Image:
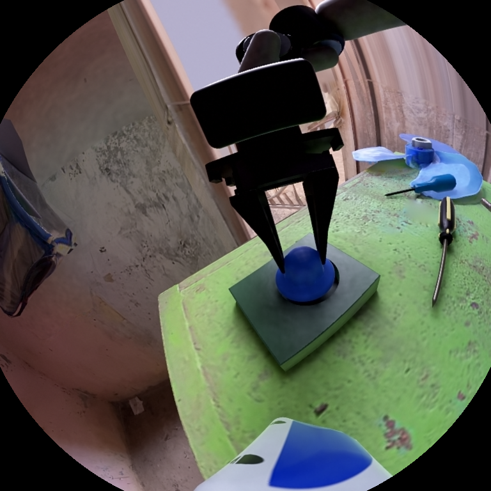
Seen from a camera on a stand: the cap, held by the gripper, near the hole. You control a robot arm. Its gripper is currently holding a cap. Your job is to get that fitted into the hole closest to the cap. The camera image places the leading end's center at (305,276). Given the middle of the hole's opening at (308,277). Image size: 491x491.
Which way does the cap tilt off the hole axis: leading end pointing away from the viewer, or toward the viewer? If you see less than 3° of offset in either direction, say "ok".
ok
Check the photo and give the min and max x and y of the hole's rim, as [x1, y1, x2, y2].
[277, 255, 339, 305]
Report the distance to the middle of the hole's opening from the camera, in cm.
18.2 cm
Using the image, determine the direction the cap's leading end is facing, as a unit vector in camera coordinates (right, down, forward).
[0.33, 0.74, 0.59]
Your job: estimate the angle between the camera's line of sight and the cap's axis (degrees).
39°
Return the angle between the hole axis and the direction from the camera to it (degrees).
39°
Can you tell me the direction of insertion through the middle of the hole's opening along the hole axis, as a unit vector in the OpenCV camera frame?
[0.35, 0.73, 0.58]
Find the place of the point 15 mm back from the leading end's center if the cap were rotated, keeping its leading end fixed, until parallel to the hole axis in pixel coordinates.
(302,265)
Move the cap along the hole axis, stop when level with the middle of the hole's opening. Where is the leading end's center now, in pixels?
(305,278)
